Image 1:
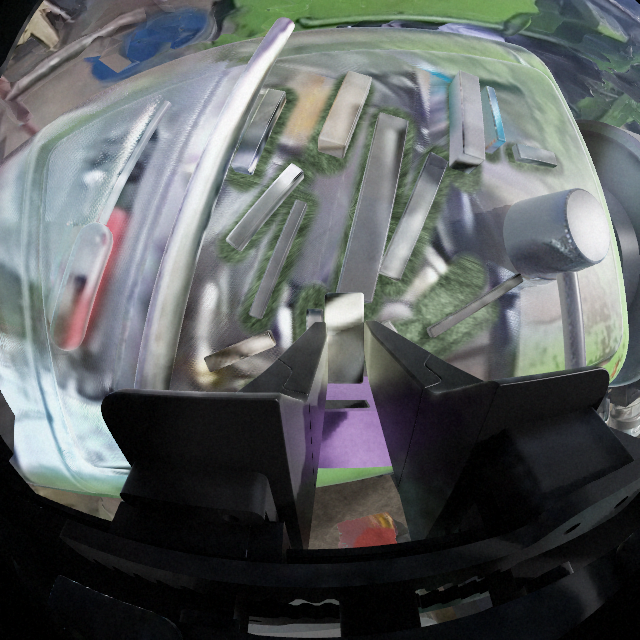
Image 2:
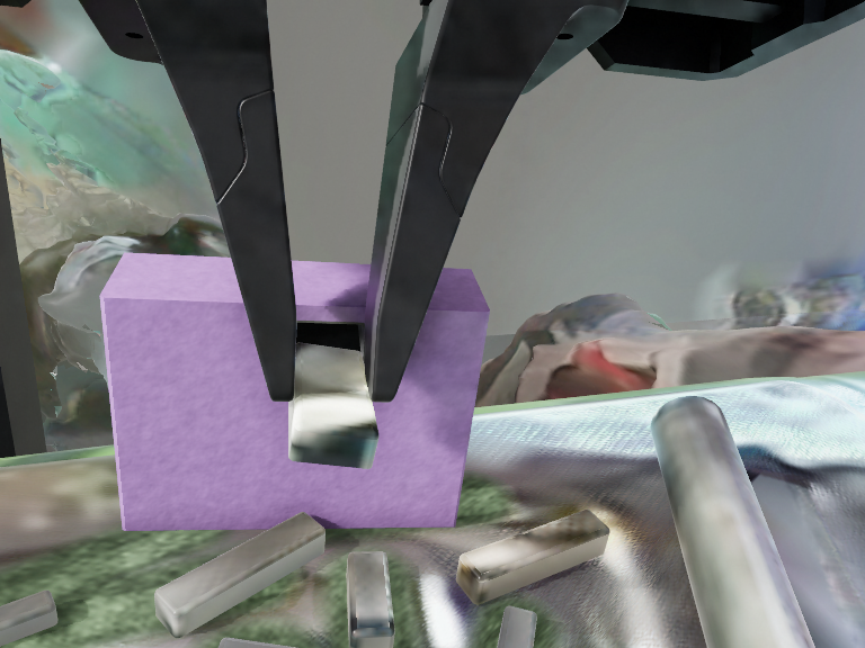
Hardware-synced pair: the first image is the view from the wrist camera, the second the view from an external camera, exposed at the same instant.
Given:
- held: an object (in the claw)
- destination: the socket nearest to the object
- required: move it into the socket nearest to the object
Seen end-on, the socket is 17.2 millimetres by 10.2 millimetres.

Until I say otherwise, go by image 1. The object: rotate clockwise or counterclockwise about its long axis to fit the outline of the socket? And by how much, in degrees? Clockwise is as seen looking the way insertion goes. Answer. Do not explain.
Counterclockwise, 8°
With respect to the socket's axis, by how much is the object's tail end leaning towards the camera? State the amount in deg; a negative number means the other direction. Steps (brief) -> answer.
If it were straight, the object would be seen about 77° from end-on
It's seen about 72° from end-on
Its tail end leans 77 - 72 = 5° towards the camera, so its leading end points away from the camera
Answer: 5
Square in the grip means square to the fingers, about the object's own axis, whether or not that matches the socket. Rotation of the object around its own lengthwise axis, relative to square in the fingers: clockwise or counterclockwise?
Clockwise
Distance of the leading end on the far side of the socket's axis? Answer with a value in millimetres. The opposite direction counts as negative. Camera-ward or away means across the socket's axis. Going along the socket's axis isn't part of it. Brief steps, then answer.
Image 1: leading end at (344, 381), socket at (344, 404)
Image 2: leading end at (325, 360), socket at (323, 344)
Let g be the gap along the axis, d the offset away from image 1's camera, and s the offset to the right in image 1
s ≈ -0.1 mm
In image 1 it looks 8.4 mm out along the axis: 0.96 g + 0.29 d = 8.4
In image 2 it looks 3.2 mm out along the axis: 0.48 g + 0.86 d - 0.15 s = 3.2
Solving: g = 9.2 mm, d = -1.4 mm
Answer: -1.4
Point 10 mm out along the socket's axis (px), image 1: (345, 378)
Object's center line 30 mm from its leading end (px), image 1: (344, 301)
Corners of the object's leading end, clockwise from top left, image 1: (327, 378), (363, 379), (363, 384), (325, 384)
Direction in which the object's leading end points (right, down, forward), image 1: [0.02, 0.99, 0.11]
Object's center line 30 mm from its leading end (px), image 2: (334, 437)
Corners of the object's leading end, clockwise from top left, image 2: (294, 339), (363, 349), (356, 379), (288, 370)
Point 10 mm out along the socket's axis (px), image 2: (324, 368)
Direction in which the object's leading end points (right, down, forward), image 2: [-0.17, -0.39, 0.91]
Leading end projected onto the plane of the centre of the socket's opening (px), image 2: (325, 338)
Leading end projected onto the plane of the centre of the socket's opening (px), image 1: (344, 405)
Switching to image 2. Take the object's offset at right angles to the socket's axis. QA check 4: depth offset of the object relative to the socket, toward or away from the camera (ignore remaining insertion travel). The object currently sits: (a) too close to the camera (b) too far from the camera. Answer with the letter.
a
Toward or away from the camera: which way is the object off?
Toward the camera
